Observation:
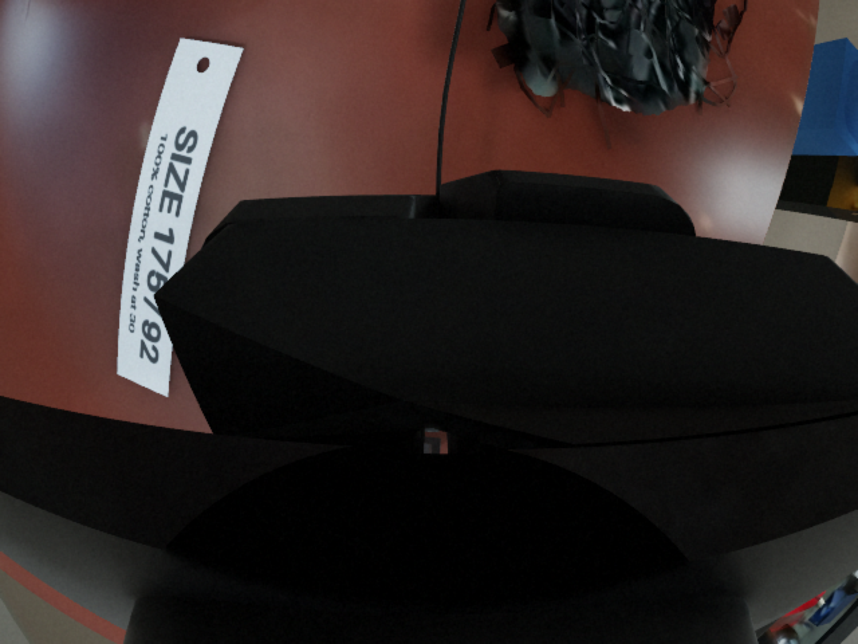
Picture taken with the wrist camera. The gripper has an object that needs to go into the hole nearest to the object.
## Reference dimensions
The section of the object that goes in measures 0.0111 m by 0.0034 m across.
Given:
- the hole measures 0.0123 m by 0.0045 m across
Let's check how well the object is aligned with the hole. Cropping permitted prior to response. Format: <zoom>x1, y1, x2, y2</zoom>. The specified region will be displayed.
<zoom>370, 370, 510, 510</zoom>
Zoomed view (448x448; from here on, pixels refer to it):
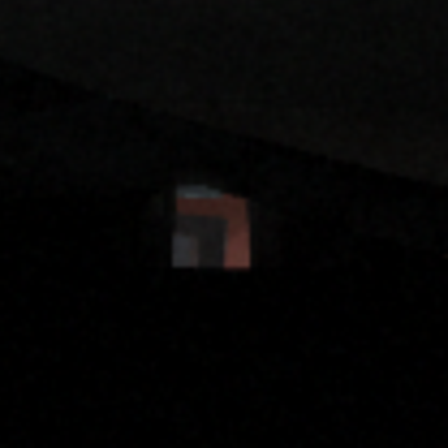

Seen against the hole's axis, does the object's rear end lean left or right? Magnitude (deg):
Left, 2°

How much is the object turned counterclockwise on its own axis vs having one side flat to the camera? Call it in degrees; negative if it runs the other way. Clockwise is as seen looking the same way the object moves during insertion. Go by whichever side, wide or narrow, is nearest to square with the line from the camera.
3

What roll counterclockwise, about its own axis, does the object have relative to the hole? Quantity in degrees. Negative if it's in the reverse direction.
3

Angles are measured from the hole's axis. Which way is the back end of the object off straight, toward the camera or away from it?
Away from the camera, by 8°.

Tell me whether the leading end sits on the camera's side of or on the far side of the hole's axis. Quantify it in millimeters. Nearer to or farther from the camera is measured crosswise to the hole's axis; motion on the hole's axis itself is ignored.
Camera's side, 2.5 mm

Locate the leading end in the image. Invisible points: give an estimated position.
(177, 189)

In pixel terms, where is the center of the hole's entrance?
(139, 247)

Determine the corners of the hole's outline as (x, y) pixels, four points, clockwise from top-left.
(90, 226), (192, 237), (190, 268), (85, 256)

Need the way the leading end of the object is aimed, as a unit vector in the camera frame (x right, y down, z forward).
[-0.06, 0.86, 0.50]

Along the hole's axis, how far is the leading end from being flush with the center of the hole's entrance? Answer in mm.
15.2 mm

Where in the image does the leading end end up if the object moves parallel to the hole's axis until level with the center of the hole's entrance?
(165, 268)
